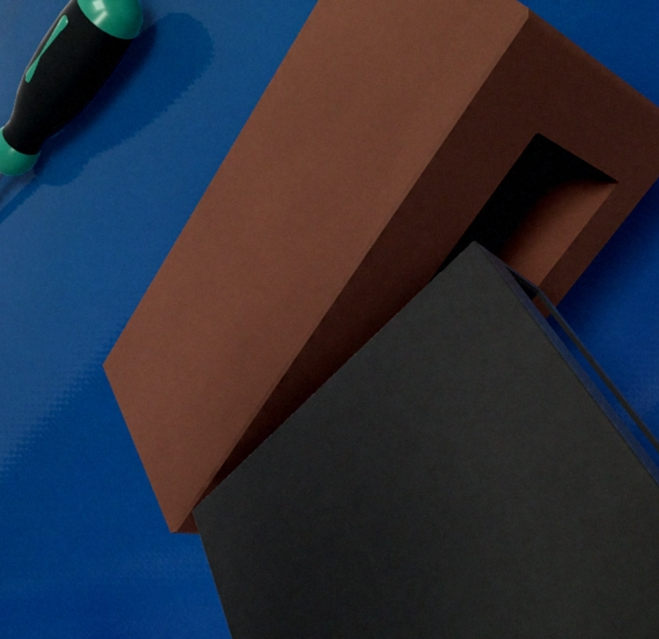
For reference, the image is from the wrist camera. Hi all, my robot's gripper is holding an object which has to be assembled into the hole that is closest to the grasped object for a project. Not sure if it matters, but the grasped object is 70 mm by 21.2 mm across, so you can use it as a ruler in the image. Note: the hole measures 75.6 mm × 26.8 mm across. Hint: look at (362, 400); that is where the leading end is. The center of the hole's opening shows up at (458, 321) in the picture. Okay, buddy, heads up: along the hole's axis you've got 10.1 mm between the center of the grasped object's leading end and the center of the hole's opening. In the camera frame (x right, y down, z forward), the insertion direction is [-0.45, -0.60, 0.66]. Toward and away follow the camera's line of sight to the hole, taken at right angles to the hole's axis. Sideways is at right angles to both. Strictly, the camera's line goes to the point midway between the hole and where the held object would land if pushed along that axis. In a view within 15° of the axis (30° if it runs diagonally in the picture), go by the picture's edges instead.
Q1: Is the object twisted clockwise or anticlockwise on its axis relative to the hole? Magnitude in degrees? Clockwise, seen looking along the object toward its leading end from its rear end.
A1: 9° clockwise

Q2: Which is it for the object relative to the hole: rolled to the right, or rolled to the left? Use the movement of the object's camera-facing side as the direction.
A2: right

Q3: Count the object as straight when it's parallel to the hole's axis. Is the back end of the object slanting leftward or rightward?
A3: It slants leftward.

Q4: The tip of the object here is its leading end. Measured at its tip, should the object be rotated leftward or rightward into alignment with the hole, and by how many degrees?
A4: Leftward, 6°

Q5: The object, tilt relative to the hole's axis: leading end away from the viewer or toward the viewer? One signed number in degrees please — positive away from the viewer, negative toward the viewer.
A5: -1

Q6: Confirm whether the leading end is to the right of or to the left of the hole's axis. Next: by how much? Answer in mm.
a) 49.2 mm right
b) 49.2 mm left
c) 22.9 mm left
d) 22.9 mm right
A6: c

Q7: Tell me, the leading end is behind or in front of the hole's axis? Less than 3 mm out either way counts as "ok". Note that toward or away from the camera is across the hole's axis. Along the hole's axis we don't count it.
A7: in front

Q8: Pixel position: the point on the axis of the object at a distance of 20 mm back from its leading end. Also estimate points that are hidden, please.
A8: (408, 490)

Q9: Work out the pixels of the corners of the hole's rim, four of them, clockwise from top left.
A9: (537, 132), (618, 181), (396, 468), (303, 455)

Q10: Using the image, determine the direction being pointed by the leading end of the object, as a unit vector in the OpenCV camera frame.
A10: [-0.38, -0.66, 0.65]

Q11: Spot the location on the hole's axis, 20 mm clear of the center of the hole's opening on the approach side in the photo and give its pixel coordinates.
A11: (516, 389)

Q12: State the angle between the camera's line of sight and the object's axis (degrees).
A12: 54

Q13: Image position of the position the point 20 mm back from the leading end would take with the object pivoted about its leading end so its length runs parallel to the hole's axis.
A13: (418, 483)

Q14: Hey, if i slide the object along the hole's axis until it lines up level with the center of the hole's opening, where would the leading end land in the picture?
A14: (337, 364)

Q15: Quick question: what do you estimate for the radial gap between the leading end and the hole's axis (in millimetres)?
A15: 25.8
